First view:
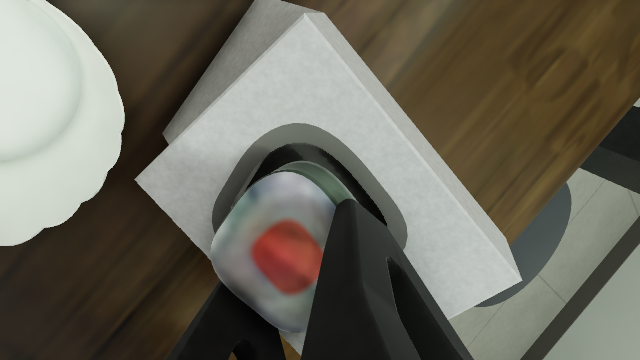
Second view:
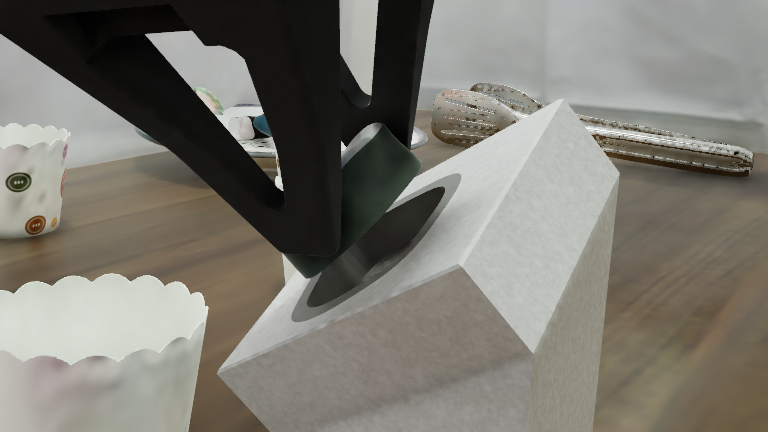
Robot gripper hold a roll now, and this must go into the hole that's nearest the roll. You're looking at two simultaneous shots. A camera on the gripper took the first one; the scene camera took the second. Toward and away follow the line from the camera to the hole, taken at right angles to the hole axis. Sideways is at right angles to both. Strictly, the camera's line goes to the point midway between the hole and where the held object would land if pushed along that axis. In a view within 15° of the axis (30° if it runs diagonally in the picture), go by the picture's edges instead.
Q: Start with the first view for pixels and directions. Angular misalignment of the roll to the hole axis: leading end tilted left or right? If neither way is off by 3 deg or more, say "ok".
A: Right
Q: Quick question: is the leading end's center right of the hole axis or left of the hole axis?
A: Right
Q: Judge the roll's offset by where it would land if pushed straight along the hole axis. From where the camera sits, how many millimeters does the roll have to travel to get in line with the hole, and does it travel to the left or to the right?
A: 2 mm, to the left
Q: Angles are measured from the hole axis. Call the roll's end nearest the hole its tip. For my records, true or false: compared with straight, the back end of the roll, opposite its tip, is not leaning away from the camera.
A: True
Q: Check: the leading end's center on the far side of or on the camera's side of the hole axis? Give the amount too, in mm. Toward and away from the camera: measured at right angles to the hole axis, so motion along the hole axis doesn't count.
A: 0 mm
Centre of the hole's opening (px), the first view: (305, 222)
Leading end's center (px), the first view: (306, 236)
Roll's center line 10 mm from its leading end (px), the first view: (293, 251)
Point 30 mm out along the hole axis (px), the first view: (269, 290)
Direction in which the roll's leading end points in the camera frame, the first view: [0.27, -0.21, 0.94]
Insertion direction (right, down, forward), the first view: [0.20, -0.35, 0.92]
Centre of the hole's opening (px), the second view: (374, 245)
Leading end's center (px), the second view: (365, 222)
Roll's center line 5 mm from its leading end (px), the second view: (350, 207)
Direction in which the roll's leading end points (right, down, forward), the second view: [0.70, 0.71, 0.11]
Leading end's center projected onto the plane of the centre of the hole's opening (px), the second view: (380, 240)
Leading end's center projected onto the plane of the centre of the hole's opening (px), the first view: (311, 226)
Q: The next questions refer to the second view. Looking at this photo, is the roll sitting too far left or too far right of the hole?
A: It's sitting too far right.
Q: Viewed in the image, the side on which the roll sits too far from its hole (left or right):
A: Right
